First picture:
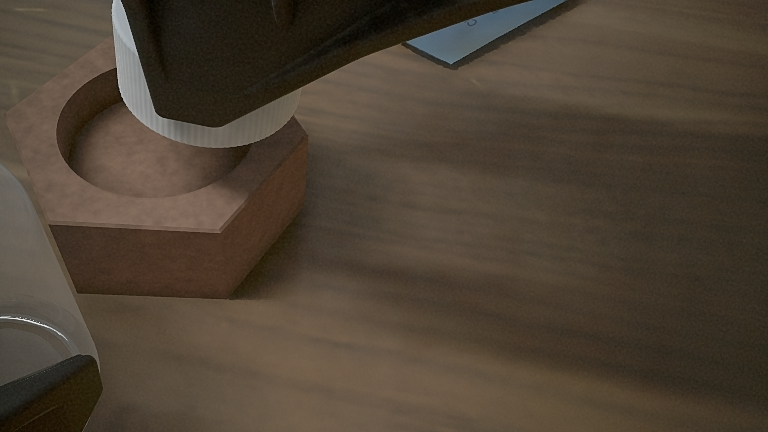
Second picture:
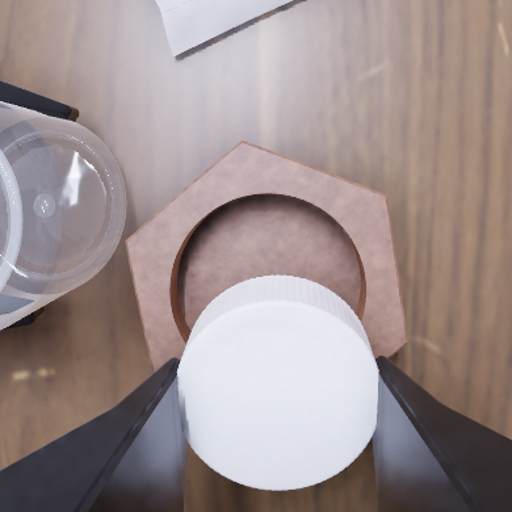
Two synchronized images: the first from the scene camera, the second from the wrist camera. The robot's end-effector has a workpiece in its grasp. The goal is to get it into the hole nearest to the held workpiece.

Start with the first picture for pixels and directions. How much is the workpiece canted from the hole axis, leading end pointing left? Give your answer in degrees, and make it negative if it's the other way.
+5
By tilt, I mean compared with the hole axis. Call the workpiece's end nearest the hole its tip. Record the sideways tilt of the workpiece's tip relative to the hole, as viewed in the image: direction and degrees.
Left, 5°
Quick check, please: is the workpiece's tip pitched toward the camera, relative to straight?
No
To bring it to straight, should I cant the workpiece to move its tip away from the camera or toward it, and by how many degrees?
Tip toward the camera, 2°
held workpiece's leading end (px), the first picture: (212, 81)
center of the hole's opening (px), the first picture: (159, 123)
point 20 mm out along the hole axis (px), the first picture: (146, 52)
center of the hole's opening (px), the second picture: (267, 292)
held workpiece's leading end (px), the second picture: (278, 365)
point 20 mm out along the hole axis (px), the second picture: (265, 311)
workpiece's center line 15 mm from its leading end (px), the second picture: (278, 396)
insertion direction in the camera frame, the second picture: [-0.11, -0.23, 0.97]
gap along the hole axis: 13.6 mm
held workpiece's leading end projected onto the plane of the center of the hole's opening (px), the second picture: (278, 348)
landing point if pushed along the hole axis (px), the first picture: (216, 126)
